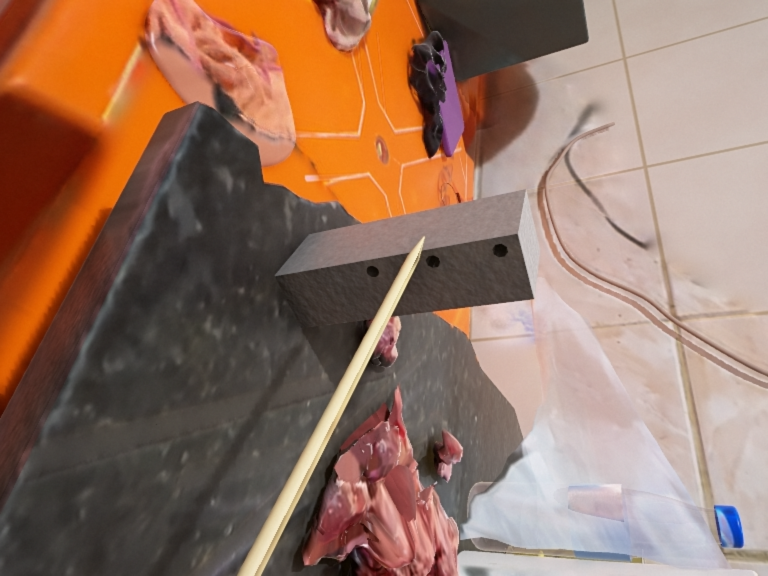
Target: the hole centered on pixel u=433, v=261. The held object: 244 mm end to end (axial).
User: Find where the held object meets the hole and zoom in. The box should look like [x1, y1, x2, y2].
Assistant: [370, 200, 470, 300]
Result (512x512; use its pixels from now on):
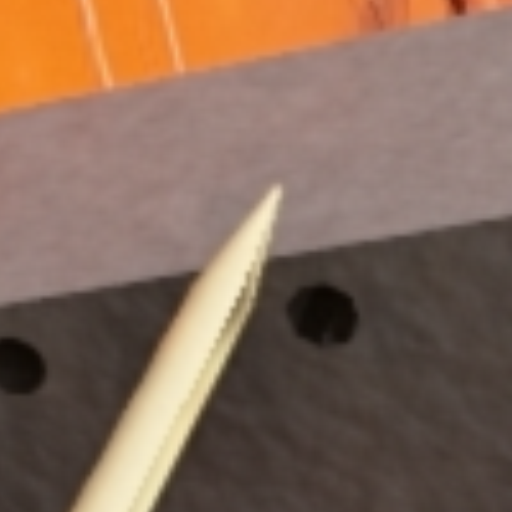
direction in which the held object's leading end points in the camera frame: [0.33, -0.60, 0.73]
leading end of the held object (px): (277, 189)
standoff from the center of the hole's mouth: 1 mm
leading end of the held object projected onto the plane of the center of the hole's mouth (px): (279, 183)
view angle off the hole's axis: 33°

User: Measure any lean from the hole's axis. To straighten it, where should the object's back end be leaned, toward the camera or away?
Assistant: It should be leaned toward the camera.

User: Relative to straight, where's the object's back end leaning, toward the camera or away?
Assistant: It's leaning away from the camera.
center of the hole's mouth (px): (322, 315)
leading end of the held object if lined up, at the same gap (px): (320, 322)

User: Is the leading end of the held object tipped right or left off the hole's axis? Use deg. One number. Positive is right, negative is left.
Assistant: 1

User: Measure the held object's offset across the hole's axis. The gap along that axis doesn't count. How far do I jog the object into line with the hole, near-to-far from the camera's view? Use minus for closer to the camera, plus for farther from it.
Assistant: +10 mm

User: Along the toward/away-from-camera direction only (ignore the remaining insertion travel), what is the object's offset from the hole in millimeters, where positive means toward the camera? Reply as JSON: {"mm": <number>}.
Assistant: {"mm": 10}

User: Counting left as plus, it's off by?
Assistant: 8 mm
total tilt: 5°
